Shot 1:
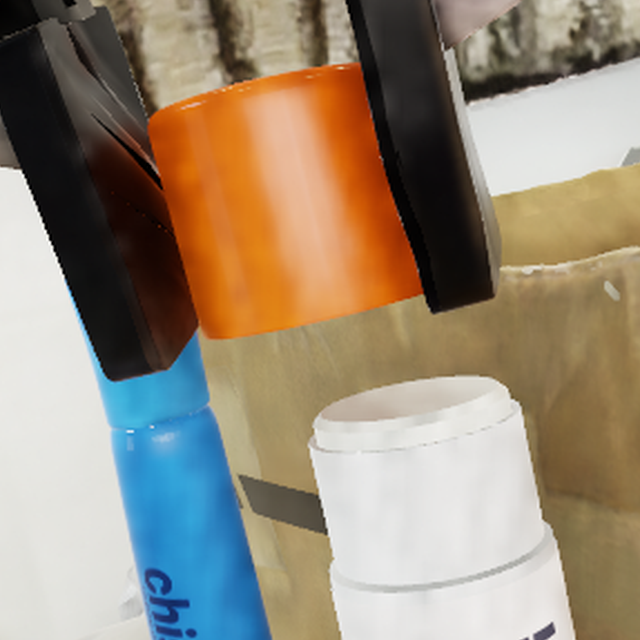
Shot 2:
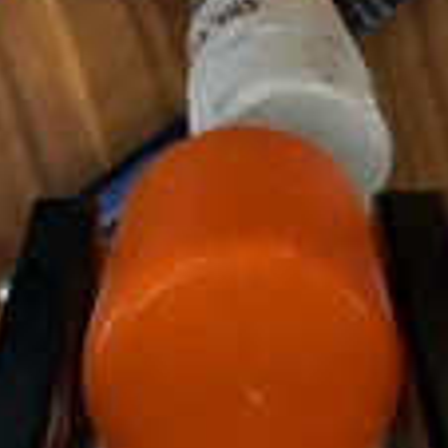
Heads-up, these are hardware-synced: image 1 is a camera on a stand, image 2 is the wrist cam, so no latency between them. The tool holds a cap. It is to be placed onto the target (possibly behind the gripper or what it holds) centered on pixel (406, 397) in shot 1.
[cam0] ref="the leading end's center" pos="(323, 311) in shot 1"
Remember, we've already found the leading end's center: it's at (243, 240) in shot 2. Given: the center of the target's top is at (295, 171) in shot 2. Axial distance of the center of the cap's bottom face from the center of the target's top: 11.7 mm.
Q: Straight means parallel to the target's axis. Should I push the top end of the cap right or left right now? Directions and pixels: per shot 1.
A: Right

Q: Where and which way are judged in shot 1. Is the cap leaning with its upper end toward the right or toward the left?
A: Its upper end is leaning toward the left.

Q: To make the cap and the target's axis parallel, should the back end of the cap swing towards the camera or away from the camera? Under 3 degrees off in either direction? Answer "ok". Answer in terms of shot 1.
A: ok

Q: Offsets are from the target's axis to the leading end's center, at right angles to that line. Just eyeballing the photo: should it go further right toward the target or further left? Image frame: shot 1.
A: It should go further right.

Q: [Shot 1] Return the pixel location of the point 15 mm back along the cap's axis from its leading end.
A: (292, 180)

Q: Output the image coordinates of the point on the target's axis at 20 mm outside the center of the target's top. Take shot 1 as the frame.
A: (372, 225)

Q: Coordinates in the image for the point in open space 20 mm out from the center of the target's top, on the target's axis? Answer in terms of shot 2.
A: (317, 259)

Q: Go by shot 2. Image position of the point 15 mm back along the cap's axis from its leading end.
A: (247, 318)

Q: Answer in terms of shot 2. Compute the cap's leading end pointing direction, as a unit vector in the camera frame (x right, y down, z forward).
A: [-0.05, -0.23, 0.97]

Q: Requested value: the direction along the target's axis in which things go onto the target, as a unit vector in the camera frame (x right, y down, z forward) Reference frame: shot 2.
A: [-0.09, -0.26, 0.96]

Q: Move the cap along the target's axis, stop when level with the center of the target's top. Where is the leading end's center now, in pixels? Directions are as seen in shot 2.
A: (237, 190)

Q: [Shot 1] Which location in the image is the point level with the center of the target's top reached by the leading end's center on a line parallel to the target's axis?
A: (343, 411)
